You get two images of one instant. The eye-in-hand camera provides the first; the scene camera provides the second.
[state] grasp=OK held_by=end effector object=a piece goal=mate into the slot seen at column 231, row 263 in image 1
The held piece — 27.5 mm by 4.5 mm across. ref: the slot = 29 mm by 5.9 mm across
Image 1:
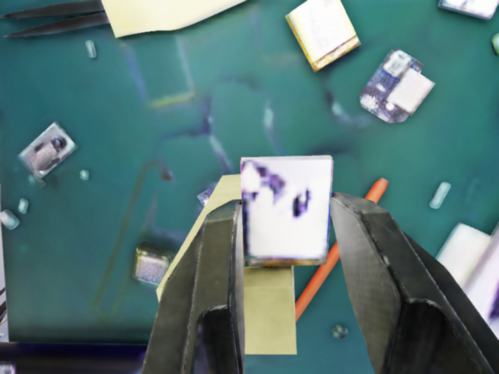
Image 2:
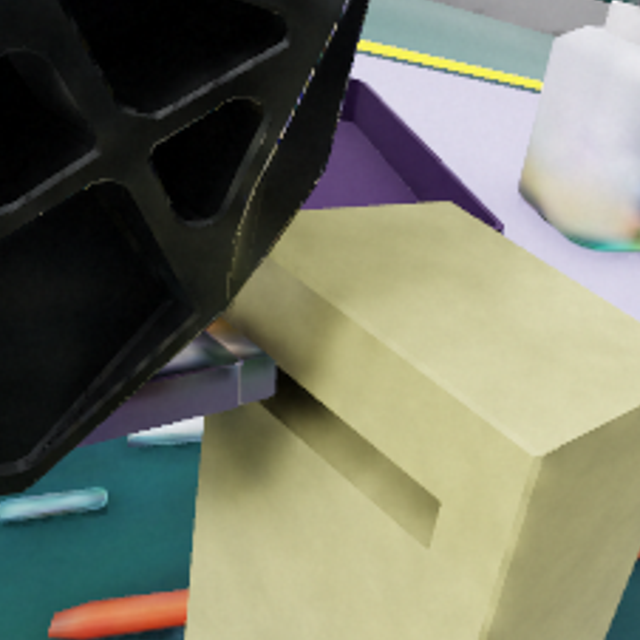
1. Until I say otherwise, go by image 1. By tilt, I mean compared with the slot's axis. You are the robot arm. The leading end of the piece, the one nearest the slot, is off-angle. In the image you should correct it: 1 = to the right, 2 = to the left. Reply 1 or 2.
1

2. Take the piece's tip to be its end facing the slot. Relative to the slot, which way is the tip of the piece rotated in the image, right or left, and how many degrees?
Left, 4 degrees

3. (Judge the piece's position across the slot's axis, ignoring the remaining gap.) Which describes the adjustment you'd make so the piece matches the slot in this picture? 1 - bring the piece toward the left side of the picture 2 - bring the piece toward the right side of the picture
1

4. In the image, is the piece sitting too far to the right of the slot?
Yes

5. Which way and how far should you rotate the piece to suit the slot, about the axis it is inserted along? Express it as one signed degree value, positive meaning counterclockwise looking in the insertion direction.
-7°

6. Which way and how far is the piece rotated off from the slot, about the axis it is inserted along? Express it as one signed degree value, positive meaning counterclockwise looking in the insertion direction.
+7°

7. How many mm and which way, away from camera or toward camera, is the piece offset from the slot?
5.8 mm toward the camera.

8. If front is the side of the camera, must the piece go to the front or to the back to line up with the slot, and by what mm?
To the back, 5.8 mm.
